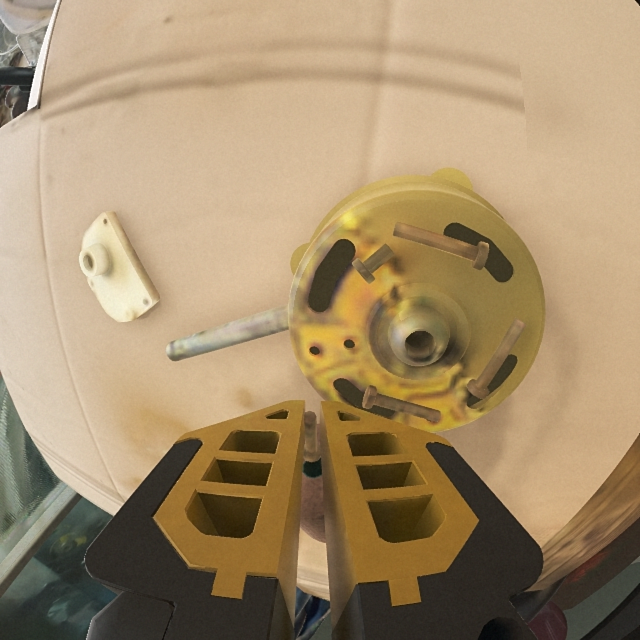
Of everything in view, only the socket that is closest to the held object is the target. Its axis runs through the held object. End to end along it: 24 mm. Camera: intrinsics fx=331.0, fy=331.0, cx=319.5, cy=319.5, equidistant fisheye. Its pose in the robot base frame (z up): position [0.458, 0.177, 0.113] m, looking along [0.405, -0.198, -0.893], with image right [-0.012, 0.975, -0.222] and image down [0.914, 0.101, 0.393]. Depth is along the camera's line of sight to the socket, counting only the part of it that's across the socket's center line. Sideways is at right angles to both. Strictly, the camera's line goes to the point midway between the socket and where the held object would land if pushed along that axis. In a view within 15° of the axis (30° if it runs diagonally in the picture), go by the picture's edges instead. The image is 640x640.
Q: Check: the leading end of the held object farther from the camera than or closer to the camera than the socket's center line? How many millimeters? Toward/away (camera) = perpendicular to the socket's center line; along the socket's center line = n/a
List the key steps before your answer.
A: Leading end at (311, 453), socket at (314, 466)
Gap along the axis ≈ 4.8 mm
Pushed straight in, it lands at (315, 460)
Its miss has a component of 5.5 px farther from the camera
Scale that way ≈ 2.43 px/mm
Offset = 5.5 / 2.43 = 2.3 mm
Answer: Farther, 2.3 mm
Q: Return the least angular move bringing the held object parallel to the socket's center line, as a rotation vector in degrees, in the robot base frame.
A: [4, -1, 15]
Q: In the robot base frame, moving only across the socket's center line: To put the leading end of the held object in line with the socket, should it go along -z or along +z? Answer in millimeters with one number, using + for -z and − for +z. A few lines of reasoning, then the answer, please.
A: Move right ≈ -1.5 mm, along [-0.33, 0.75, -0.57]
Move farther from the camera ≈ -2.3 mm, along [-0.08, -0.62, -0.78]
z: -1.5 × -0.57 + -2.3 × -0.78 = 2.6 mm
Answer: -2.6
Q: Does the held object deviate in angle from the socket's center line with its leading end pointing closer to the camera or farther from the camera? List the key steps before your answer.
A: Leading end at (311, 453)
20 mm back along its center line: (310, 423)
If it were straight, that would be at (292, 419)
The difference has a component of 9.7 px closer to the camera
At about 2.67 px/mm, that's 9.7 / 2.67 = 3.6 mm
Its back end leans asin(3.6 / 20) = 10° that way, so its leading end points farther from the camera
Answer: Farther
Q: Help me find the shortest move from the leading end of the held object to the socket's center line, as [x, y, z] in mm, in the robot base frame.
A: [0.7, 0.3, 2.6]
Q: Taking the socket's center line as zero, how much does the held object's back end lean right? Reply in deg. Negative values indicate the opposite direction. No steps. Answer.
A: 11
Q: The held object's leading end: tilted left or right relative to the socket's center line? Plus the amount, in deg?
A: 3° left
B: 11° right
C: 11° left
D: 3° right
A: C
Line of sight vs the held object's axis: 26°
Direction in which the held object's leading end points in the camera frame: [0.00, 0.75, 0.66]
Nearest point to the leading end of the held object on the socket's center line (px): (310, 460)
